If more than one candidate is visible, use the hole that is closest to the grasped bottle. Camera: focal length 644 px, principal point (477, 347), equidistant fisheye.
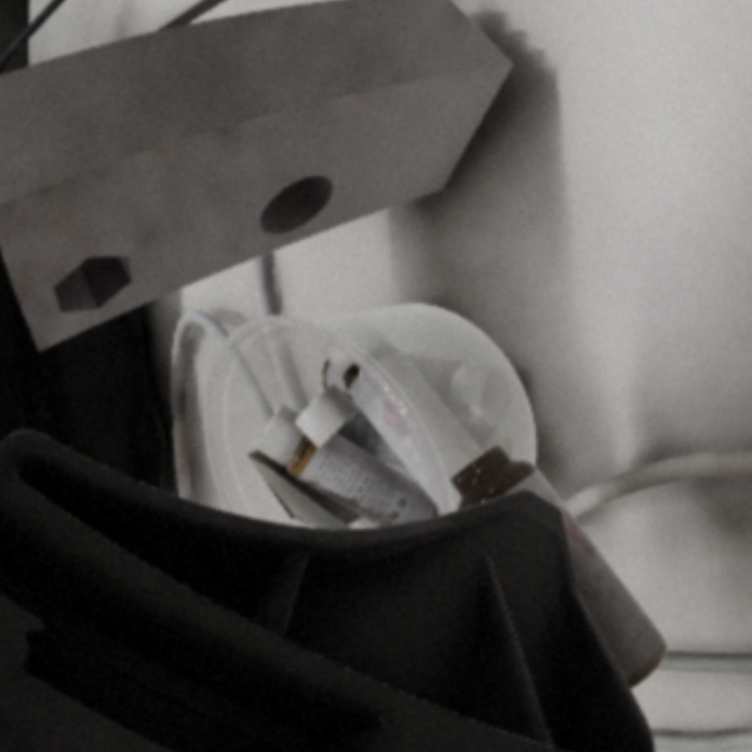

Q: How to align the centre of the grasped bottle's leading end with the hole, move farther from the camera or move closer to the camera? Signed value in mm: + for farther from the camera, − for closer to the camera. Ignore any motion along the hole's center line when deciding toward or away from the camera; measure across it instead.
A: +2.7

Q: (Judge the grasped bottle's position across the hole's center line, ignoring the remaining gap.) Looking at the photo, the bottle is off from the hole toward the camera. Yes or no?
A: Yes
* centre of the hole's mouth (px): (297, 205)
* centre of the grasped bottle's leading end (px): (475, 462)
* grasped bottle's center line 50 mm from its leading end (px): (589, 615)
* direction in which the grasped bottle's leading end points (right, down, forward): [-0.59, -0.79, 0.20]
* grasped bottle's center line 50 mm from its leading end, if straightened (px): (587, 615)
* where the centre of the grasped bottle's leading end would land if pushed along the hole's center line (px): (294, 202)
